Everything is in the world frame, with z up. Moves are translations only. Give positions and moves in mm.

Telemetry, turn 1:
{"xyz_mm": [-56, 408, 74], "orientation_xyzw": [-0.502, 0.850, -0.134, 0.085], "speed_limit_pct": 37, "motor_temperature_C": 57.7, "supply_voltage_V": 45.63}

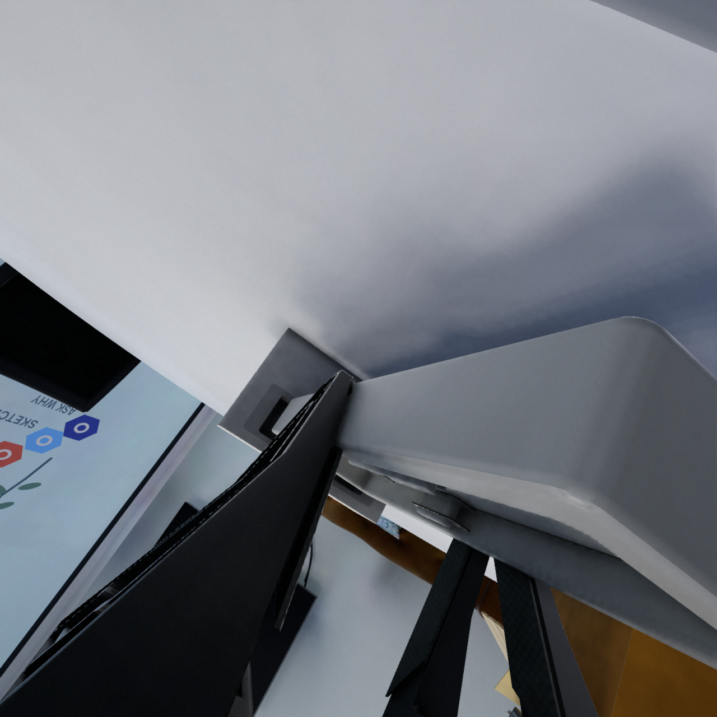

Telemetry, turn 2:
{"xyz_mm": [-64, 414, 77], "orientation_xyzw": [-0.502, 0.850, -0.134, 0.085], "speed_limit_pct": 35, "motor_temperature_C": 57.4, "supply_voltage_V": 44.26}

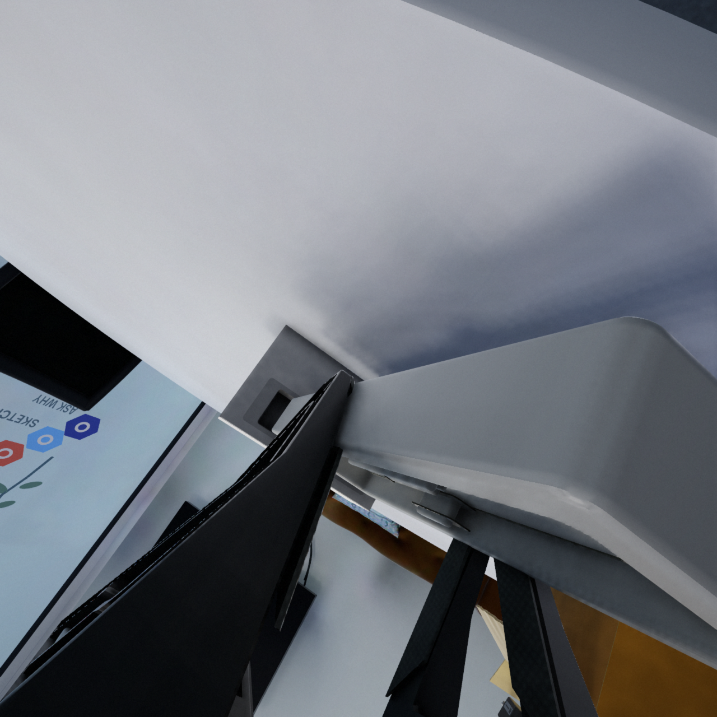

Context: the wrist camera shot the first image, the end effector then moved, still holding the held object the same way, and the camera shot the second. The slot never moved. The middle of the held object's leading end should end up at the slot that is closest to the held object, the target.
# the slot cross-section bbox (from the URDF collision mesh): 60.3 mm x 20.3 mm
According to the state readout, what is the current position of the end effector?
[-64, 414, 77]
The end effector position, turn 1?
[-56, 408, 74]
